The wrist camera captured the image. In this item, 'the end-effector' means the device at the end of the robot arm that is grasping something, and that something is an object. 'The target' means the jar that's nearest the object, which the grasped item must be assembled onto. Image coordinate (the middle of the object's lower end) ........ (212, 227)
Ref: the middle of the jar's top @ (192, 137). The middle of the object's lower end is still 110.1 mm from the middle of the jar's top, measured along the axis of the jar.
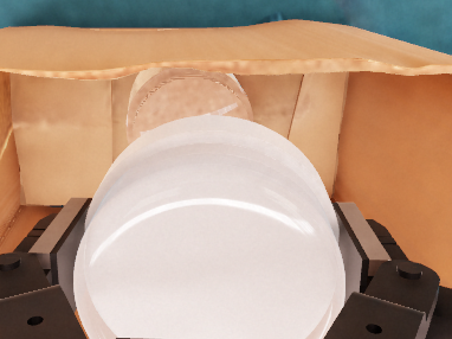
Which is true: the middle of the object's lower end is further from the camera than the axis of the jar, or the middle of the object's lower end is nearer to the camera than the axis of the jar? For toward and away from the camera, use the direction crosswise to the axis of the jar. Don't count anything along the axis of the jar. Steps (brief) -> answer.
Leading end at (212, 227), jar at (192, 137)
Gap along the axis ≈ 110.1 mm
Pushed straight on, it lands at (188, 114)
Its miss has a component of 23.6 px nearer to the camera
Scale that way ≈ 1.86 px/mm
Offset = 23.6 / 1.86 = 12.7 mm
=> nearer
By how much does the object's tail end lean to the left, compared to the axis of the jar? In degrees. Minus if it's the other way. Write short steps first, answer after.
Leading end at (212, 227)
30 mm back along its center line: (208, 288)
If it were straight, that would be at (225, 290)
The difference has a component of 16.2 px to the left
At about 4.07 px/mm, that's 16.2 / 4.07 = 4.0 mm
Its tail end leans asin(4.0 / 30) = 8° that way, so its leading end points to the right
=> 8
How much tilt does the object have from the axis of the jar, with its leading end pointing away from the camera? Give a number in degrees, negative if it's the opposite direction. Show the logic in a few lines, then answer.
If it were straight, the object would be seen about 31° from end-on
It's seen about 29° from end-on
Its tail end leans 31 - 29 = 2° nearer to the camera, so its leading end points further from the camera
=> 2
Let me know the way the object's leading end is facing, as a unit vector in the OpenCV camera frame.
[0.03, -0.33, 0.94]
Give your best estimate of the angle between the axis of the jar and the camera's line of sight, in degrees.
21
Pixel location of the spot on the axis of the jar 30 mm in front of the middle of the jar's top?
(197, 160)
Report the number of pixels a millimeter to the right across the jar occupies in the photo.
2.0
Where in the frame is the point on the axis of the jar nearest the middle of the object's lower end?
(219, 262)
